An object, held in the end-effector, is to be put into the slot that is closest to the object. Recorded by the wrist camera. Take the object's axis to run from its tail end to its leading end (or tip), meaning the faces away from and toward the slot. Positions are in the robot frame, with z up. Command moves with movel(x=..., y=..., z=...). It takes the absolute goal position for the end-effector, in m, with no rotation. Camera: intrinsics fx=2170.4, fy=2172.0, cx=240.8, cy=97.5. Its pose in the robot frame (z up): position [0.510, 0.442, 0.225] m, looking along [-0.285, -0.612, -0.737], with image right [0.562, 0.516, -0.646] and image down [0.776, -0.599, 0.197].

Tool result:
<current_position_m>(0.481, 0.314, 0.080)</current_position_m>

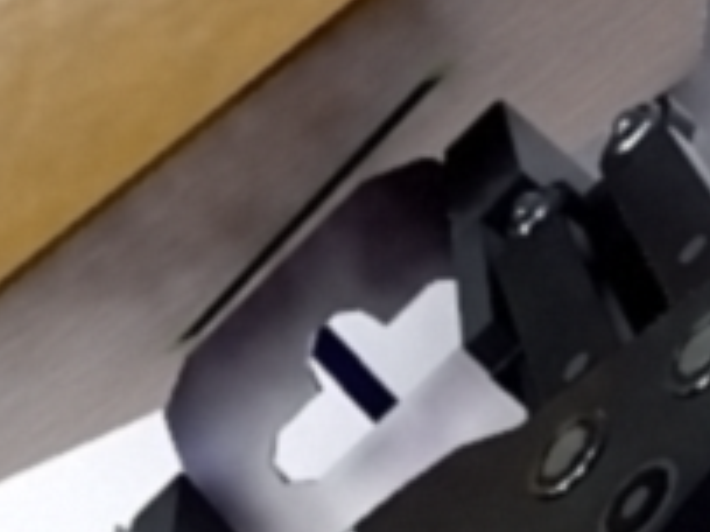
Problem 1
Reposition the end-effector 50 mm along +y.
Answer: movel(x=0.481, y=0.364, z=0.080)
